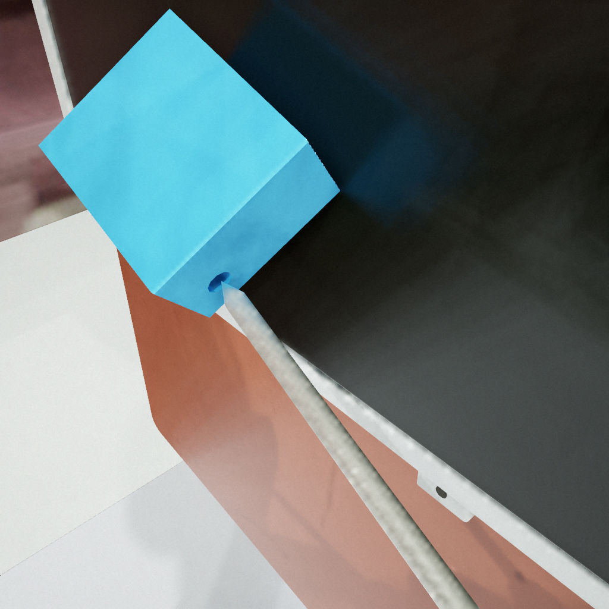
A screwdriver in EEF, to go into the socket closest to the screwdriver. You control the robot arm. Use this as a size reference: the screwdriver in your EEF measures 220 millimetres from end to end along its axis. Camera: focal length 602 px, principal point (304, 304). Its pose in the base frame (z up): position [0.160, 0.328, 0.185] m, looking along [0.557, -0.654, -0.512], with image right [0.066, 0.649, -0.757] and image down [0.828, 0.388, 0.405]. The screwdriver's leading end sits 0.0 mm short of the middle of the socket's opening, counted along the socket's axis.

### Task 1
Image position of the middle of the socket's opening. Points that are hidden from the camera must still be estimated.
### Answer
(219, 282)
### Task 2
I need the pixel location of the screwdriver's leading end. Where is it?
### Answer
(221, 281)
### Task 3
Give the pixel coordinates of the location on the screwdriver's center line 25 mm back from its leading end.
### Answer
(285, 369)
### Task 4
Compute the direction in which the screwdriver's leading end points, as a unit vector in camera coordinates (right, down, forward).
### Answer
[-0.54, -0.67, 0.50]
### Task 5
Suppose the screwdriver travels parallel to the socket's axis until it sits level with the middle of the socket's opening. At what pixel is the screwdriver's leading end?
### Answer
(221, 280)
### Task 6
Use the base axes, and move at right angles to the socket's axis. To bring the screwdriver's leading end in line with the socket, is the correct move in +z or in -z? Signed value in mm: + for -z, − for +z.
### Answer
-0.2
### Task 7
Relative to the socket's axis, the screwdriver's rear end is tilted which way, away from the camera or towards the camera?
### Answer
towards
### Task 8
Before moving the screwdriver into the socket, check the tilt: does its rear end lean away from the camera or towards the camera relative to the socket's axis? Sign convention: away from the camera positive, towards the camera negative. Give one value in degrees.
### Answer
-8
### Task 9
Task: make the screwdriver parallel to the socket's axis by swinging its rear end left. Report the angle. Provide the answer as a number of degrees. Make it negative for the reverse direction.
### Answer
-3
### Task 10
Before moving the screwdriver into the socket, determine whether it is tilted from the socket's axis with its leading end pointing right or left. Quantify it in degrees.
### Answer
3° right
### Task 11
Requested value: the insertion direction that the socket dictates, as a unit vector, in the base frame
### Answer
[-0.41, -0.91, 0.00]
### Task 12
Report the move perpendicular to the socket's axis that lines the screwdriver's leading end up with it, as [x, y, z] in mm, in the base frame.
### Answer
[0.3, -0.1, 0.2]
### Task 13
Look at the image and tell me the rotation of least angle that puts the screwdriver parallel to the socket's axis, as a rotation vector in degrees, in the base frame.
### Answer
[-6, 3, -6]
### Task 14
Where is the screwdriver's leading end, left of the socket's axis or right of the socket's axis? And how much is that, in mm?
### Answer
0.4 mm right
